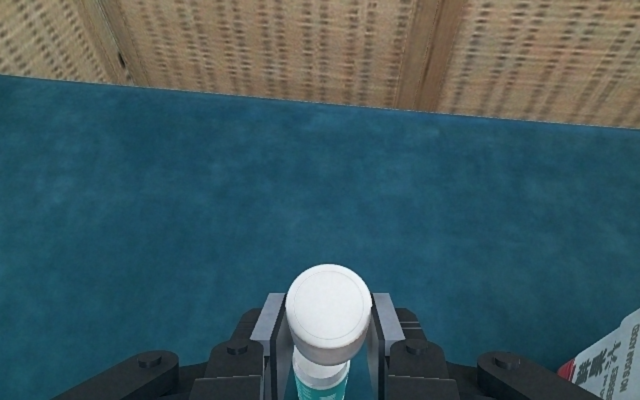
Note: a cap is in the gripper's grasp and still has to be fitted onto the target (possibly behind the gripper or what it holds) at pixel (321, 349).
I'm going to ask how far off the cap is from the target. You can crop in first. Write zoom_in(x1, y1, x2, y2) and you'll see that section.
zoom_in(260, 250, 410, 400)
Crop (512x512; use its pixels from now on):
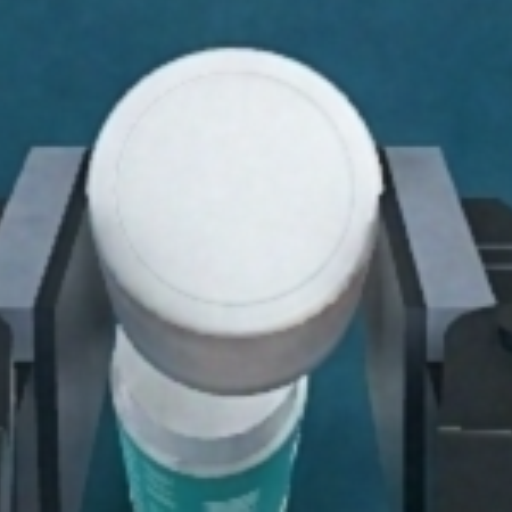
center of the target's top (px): x=209, y=340
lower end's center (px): x=234, y=264
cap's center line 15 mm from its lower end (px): x=234, y=220
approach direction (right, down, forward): [0.01, 0.55, 0.84]
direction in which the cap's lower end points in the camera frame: [0.02, 0.49, 0.87]
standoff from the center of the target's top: 35 mm
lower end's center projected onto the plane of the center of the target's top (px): x=231, y=361
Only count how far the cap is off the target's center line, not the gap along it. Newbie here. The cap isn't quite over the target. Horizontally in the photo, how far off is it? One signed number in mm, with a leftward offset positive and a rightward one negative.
-3 mm
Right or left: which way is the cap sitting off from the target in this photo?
right
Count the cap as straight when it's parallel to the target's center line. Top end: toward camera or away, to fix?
away
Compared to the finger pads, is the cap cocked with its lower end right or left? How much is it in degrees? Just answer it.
1 deg left
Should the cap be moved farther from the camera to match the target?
Yes
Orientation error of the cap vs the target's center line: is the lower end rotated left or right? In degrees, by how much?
0 deg
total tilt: 4 deg
